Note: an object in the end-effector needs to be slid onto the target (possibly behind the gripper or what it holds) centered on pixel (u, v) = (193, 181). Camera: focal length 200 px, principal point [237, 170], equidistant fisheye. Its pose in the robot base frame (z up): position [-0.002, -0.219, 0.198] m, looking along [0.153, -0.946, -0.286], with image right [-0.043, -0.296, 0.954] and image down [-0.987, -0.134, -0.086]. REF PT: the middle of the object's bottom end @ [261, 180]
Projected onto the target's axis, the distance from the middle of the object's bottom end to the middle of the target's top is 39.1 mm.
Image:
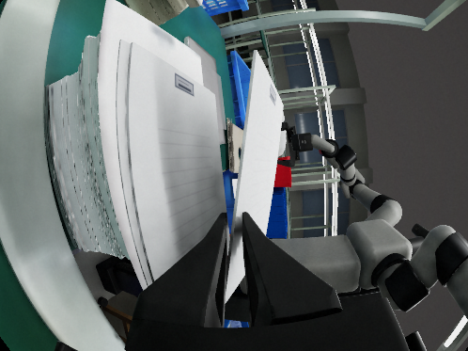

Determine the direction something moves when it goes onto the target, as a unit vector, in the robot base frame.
[0.00, 0.00, -1.00]

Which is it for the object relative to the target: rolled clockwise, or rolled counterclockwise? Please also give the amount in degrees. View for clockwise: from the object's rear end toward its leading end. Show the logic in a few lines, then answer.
Across its leading end, its midline runs from [247, 267] to [272, 85]
Matched to the target, that would run from [248, 265] to [271, 83]
So it's rolled about 3° clockwise
Final answer: clockwise, 3°

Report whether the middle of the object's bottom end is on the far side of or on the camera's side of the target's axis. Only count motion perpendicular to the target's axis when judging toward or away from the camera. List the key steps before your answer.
Leading end at [261, 180], target at [193, 181]
Gap along the axis ≈ 39.1 mm
Pushed straight on, it lands at [214, 183]
Its miss has a component of 20.1 px away from the camera
Scale that way ≈ 0.59 px/mm
Offset = 20.1 / 0.59 = 34.1 mm
Final answer: far side

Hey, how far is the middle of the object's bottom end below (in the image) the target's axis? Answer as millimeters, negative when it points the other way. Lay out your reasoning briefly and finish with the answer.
Leading end at [261, 180], target at [193, 181]
Gap along the axis ≈ 39.1 mm
Pushed straight on, it lands at [214, 183]
Its miss has a component of 4.0 px down in the image
Scale that way ≈ 1.33 px/mm
Offset = 4.0 / 1.33 = 3.0 mm
Final answer: 3.0

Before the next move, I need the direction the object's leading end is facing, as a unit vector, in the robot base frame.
[0.23, -0.02, -0.97]

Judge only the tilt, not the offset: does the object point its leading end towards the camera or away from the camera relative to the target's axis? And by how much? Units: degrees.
away, 3°

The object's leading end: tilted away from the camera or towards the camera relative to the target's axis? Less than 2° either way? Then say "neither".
away

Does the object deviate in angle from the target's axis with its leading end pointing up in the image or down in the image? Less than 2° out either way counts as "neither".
up

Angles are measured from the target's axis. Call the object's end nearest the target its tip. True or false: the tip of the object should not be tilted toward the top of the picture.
True

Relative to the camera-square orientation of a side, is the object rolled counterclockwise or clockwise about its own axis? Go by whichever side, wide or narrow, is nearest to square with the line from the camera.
counterclockwise

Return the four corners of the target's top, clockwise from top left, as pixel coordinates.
[131, 40], [215, 94], [231, 250], [171, 328]

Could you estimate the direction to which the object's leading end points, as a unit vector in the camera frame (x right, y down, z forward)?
[-0.93, -0.14, 0.34]

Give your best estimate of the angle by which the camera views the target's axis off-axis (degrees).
61°
